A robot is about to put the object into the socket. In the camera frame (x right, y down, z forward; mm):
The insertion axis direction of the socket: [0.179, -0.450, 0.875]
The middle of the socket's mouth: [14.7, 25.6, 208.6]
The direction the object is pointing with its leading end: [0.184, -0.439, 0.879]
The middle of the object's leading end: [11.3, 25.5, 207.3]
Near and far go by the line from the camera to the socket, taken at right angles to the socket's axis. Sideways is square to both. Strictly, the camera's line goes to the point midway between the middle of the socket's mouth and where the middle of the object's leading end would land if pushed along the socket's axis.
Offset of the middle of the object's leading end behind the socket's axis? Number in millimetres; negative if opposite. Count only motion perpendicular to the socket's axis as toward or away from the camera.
-0.1
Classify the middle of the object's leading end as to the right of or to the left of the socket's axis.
Left
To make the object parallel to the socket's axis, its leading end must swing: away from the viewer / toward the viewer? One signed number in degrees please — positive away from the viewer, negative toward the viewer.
-1
